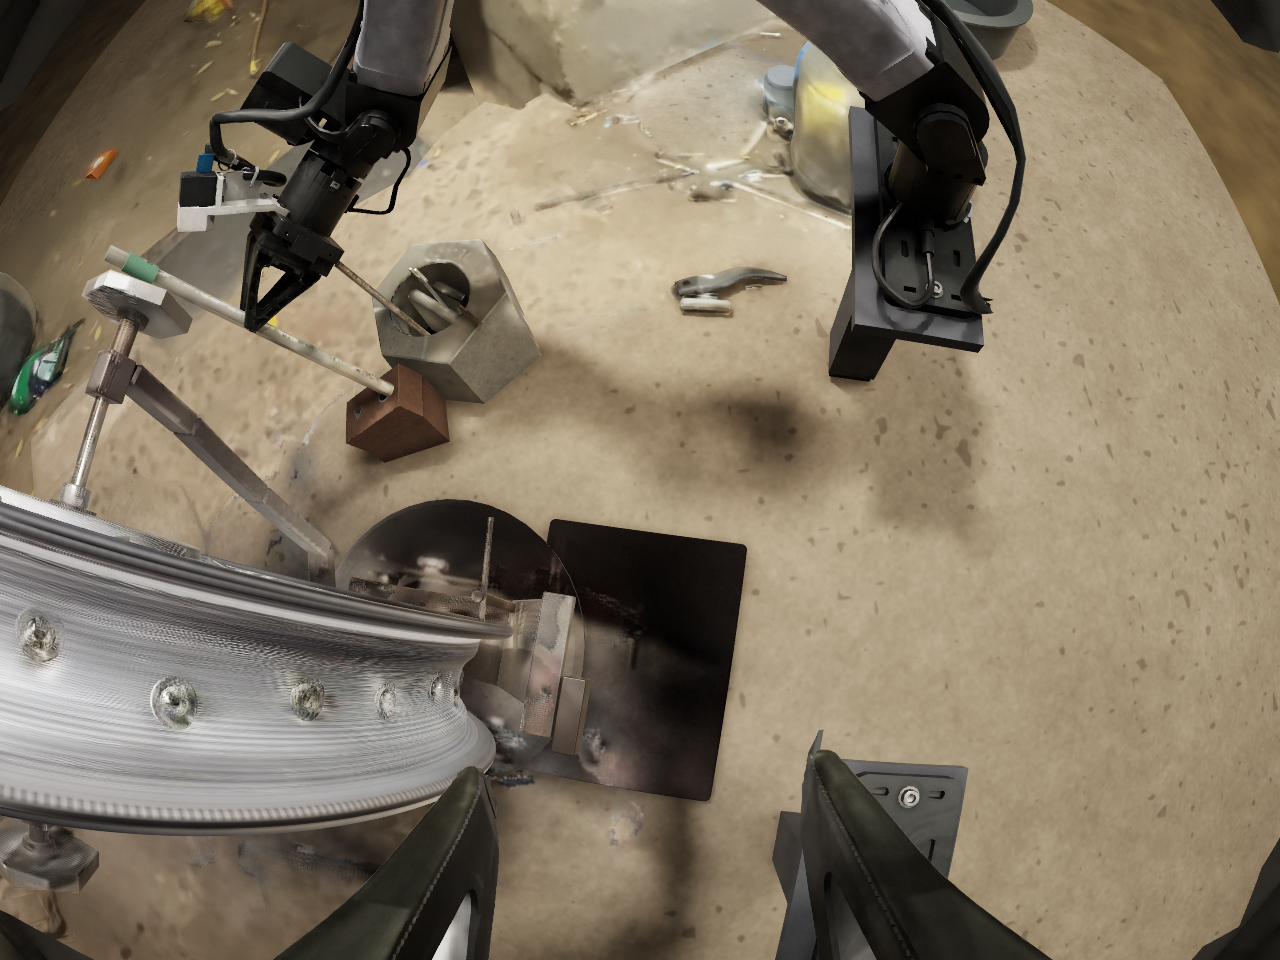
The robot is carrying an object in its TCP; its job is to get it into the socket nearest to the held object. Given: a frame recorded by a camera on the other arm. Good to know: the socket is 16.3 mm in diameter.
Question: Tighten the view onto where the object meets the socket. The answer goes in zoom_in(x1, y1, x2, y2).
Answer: zoom_in(330, 340, 430, 440)
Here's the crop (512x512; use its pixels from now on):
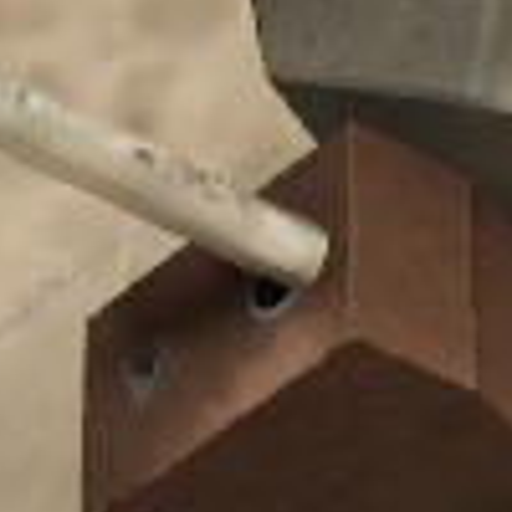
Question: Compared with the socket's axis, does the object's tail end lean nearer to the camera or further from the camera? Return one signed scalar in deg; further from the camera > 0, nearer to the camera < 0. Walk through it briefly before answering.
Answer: If it were straight, the object would be seen about 58° from end-on
It's seen about 59° from end-on
Its tail end leans 59 - 58 = 1° further from the camera, so its leading end points nearer to the camera
Answer: 1
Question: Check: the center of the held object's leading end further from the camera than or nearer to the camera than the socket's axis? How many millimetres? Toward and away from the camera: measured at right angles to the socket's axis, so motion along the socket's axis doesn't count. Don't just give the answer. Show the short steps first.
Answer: Leading end at (305, 258), socket at (277, 271)
Gap along the axis ≈ 1.0 mm
Pushed straight in, it lands at (309, 260)
Its miss has a component of 24.1 px nearer to the camera
Scale that way ≈ 2.58 px/mm
Offset = 24.1 / 2.58 = 9.3 mm
Answer: nearer, 9.3 mm
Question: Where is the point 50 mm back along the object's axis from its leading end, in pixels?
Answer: (108, 162)
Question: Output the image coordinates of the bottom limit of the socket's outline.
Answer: (260, 310)
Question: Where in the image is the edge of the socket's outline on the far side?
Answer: (258, 262)
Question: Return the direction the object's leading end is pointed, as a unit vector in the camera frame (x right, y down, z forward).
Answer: [0.51, 0.28, 0.82]
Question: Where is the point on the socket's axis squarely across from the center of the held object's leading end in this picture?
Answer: (274, 270)
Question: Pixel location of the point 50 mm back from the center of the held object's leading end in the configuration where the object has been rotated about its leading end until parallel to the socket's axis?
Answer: (107, 165)
